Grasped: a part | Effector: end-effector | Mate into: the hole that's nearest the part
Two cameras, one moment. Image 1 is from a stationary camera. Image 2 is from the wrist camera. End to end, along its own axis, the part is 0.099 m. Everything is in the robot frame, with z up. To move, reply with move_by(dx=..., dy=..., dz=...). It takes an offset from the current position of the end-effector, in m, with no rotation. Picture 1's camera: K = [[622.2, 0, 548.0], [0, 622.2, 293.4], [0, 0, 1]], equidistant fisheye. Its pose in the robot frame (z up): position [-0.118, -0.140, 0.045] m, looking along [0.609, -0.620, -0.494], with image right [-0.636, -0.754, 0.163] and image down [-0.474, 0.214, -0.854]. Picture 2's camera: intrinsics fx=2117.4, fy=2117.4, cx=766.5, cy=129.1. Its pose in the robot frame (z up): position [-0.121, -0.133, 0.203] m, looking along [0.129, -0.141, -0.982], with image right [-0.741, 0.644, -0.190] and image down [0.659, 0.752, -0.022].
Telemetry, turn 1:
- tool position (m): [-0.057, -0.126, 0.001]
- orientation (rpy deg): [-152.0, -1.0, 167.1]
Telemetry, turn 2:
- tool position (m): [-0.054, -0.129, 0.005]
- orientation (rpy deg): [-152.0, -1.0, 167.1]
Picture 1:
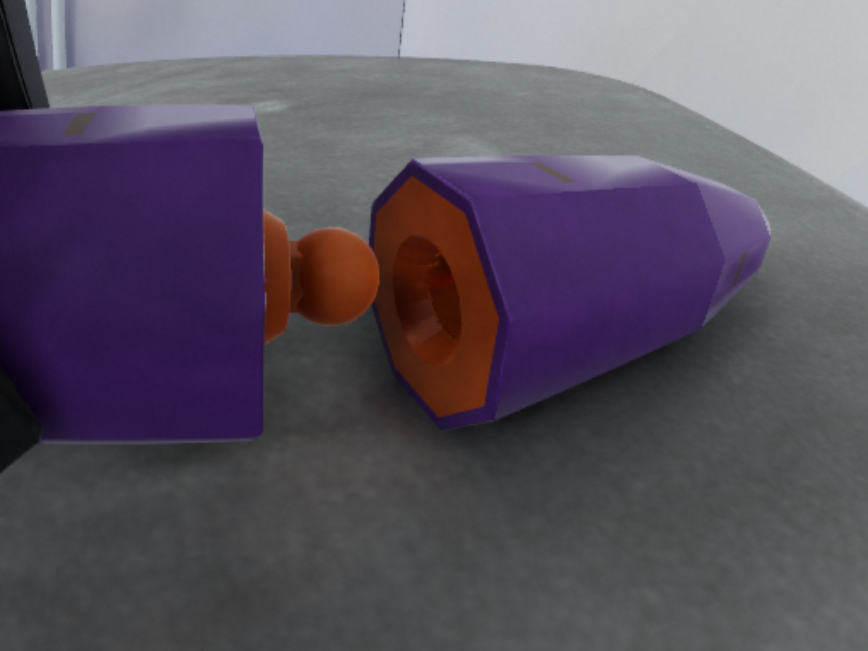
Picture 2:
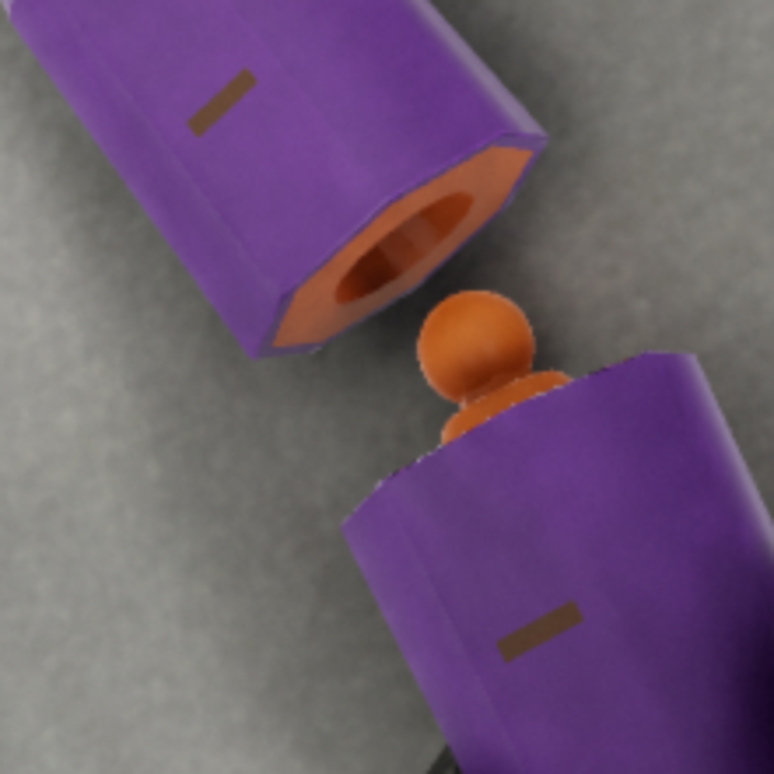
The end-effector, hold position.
move_by(dx=0.000, dy=0.000, dz=0.000)
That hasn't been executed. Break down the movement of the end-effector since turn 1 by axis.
[0.003, -0.003, 0.004]
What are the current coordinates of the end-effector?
[-0.054, -0.129, 0.005]
